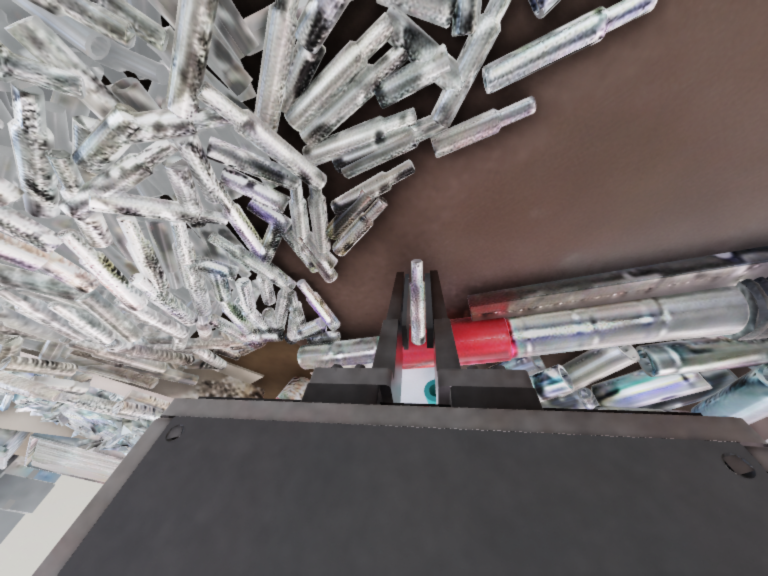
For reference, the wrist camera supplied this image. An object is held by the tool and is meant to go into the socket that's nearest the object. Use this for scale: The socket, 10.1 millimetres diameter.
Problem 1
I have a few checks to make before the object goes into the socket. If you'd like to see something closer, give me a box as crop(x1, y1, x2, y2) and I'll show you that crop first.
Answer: crop(360, 270, 490, 400)
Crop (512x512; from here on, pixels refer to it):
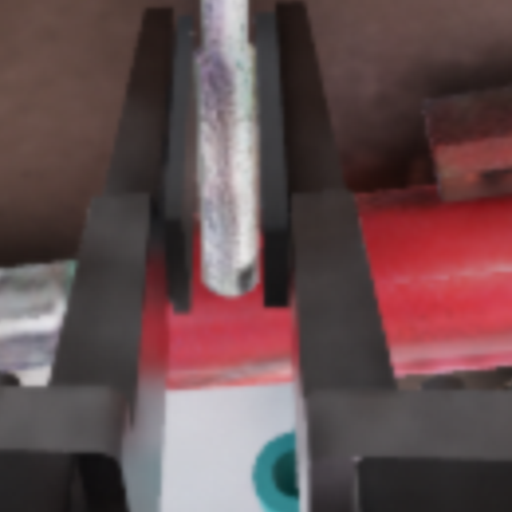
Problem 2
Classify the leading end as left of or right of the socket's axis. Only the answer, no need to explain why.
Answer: left
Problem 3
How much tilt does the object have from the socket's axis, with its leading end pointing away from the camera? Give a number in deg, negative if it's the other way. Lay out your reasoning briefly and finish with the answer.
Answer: If it were straight, the object would be seen about 38° from end-on
It's seen about 48° from end-on
Its tail end leans 48 - 38 = 10° away from the camera, so its leading end points towards the camera
Answer: -10
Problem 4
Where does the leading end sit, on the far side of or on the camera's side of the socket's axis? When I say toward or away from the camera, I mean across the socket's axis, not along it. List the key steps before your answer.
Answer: Leading end at [230, 279], socket at [297, 473]
Gap along the axis ≈ 58.4 mm
Pushed straight in, it lands at [286, 459]
Its miss has a component of 16.3 px away from the camera
Scale that way ≈ 4.9 px/mm
Offset = 16.3 / 4.9 = 3.3 mm
Answer: far side
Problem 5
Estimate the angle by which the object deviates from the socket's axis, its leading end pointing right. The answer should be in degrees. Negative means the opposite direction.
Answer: -12
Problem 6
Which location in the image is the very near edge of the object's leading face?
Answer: [237, 298]
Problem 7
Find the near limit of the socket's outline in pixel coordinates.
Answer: [305, 497]
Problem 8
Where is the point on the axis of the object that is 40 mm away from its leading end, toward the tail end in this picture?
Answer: [225, 64]
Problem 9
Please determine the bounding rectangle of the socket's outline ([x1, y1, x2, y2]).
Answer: [272, 449, 324, 498]
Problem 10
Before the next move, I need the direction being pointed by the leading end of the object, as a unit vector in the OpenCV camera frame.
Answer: [0.08, 0.86, 0.50]
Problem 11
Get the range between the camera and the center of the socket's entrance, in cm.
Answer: 22.1 cm
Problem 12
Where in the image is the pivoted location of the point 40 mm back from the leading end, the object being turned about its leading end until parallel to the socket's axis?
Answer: [175, 102]
